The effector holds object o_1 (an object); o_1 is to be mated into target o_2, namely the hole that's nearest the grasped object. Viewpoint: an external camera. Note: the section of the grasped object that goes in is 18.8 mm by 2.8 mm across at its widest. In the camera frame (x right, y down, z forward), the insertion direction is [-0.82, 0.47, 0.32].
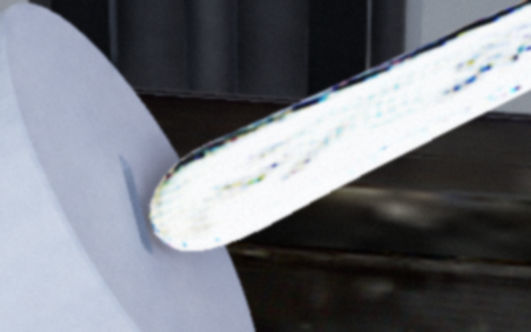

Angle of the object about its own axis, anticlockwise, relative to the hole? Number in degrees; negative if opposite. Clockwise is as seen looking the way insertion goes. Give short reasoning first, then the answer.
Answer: Across its leading end, its midline runs from [146, 201] to [156, 247]
Matched to the hole, that would run from [146, 201] to [156, 247]
So it's rolled about 0°
Answer: 0
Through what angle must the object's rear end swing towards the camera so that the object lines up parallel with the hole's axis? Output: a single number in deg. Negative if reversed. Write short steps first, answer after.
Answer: Leading end at [151, 224]
50 mm back along its center line: [457, 81]
If it were straight, that would be at [441, 58]
The difference has a component of 3.0 px further from the camera
At about 1.41 px/mm, that's 3.0 / 1.41 = 2.1 mm
Its rear end leans asin(2.1 / 50) = 2° that way, so its leading end points nearer to the camera
Answer: 2
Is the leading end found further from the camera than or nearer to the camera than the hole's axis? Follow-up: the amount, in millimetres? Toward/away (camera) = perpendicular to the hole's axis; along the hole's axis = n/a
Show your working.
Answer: Leading end at [151, 224], hole at [136, 204]
Gap along the axis ≈ 1.2 mm
Pushed straight in, it lands at [144, 228]
Its miss has a component of 4.0 px nearer to the camera
Scale that way ≈ 1.89 px/mm
Offset = 4.0 / 1.89 = 2.1 mm
Answer: nearer, 2.1 mm
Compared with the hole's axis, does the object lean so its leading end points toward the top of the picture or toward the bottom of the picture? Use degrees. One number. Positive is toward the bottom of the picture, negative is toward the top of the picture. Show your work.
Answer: Leading end at [151, 224]
50 mm back along its center line: [457, 81]
If it were straight, that would be at [441, 58]
The difference has a component of 27.8 px toward the bottom of the picture
At about 6.96 px/mm, that's 27.8 / 6.96 = 4.0 mm
Its rear end leans asin(4.0 / 50) = 5° that way, so its leading end points toward the top of the picture
Answer: -5
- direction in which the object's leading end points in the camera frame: [-0.87, 0.41, 0.28]
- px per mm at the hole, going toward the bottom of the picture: 6.8
